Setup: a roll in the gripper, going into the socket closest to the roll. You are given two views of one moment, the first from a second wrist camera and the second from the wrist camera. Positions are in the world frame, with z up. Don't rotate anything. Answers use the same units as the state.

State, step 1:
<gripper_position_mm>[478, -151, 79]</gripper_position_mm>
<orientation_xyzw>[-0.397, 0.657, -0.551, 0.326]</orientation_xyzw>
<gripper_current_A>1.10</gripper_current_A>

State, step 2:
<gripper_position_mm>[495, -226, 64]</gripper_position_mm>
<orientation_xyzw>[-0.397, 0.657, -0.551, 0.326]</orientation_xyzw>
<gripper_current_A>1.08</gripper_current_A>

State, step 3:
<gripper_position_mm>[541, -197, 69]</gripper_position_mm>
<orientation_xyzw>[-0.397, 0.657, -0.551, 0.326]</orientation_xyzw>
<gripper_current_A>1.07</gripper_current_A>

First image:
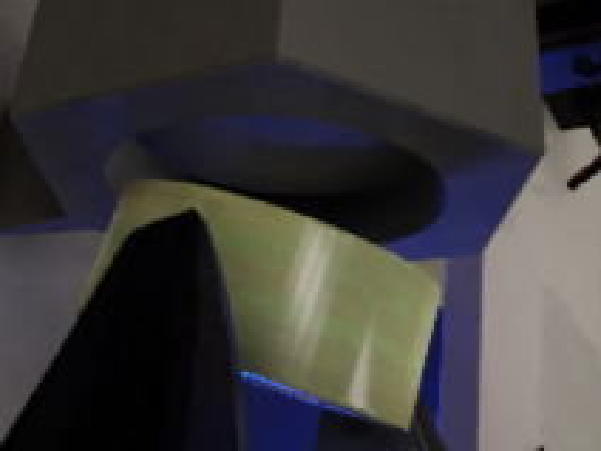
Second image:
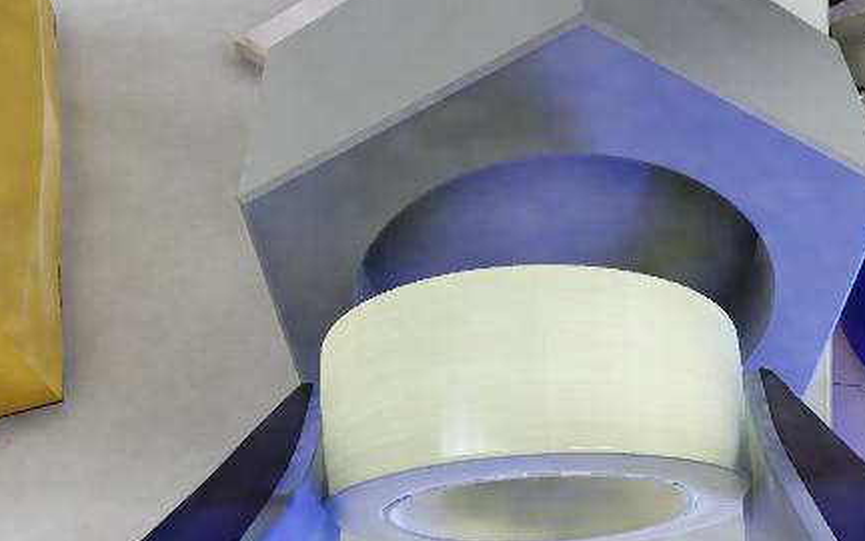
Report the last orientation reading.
[-0.397, 0.657, -0.551, 0.326]

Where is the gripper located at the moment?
[541, -197, 69]

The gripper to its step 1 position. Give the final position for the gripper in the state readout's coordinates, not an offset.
[478, -151, 79]

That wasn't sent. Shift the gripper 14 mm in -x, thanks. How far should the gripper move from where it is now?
[-14, 0, 0]
